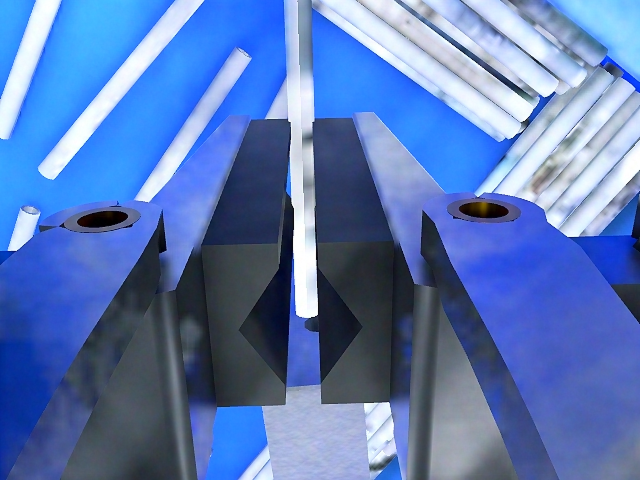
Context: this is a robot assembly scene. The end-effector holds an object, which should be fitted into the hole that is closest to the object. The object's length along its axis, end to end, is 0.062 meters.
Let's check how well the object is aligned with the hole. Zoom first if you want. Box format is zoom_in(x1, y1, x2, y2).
zoom_in(190, 190, 410, 410)
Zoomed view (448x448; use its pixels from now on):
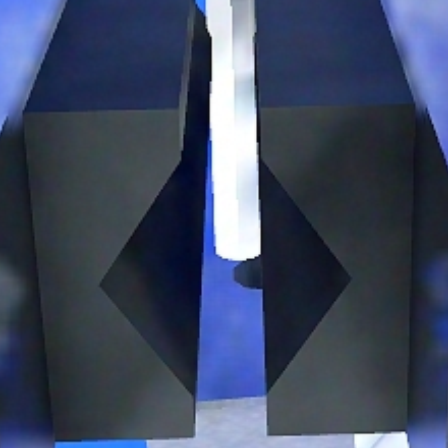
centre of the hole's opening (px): [267, 270]
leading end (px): [239, 248]
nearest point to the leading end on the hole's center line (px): [264, 244]
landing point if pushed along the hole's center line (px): [242, 275]

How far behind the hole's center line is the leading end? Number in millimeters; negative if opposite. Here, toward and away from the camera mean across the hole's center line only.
-0.3

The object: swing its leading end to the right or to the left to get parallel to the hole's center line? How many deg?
right, 4 degrees

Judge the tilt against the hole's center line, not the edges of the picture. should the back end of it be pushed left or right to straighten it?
left

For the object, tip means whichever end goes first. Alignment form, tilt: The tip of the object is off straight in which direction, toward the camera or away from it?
The tip is off straight by 2° toward the camera.

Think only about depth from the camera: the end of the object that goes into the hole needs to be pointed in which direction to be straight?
Away from the camera
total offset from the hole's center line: 2.6 mm
